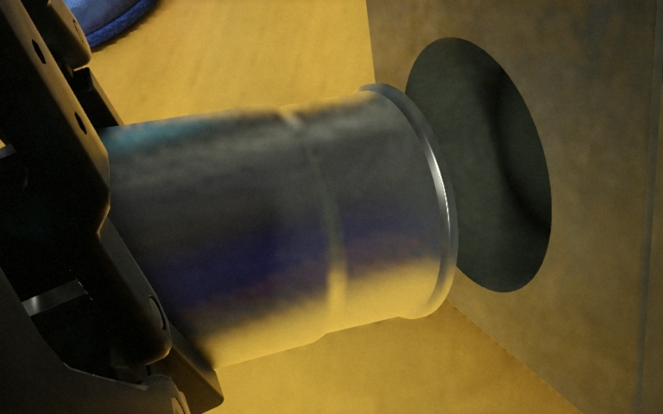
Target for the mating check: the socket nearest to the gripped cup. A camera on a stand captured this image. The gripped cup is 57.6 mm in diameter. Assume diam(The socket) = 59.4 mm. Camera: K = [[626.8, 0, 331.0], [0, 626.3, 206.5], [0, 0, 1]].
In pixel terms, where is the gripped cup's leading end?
(389, 201)
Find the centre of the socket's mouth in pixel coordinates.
(464, 168)
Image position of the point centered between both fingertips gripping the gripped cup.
(143, 297)
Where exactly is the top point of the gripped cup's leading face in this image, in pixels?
(363, 87)
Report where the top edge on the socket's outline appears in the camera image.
(428, 44)
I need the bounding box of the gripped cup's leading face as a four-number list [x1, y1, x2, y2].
[339, 83, 458, 316]
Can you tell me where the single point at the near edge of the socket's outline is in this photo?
(541, 144)
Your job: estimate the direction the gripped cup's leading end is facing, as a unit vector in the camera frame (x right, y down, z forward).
[0.91, -0.19, 0.37]
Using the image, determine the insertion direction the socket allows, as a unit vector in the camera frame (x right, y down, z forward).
[0.92, -0.27, 0.29]
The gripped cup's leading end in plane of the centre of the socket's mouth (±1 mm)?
No
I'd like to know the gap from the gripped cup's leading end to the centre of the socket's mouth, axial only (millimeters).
14.3 mm
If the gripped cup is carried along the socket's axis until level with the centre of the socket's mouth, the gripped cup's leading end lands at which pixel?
(439, 186)
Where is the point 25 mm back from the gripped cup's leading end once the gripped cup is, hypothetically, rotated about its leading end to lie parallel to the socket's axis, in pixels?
(293, 229)
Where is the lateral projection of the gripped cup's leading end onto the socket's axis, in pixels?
(409, 184)
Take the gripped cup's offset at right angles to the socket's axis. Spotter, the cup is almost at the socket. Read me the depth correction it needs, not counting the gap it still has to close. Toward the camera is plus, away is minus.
+14.4 mm
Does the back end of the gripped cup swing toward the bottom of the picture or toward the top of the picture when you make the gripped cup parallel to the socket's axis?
Down
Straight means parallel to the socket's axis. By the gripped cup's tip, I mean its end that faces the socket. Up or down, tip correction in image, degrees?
Up 4°
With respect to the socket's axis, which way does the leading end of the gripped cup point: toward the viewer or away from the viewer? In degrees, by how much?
Away, 5 deg
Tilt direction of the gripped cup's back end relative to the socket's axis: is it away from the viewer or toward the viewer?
Toward
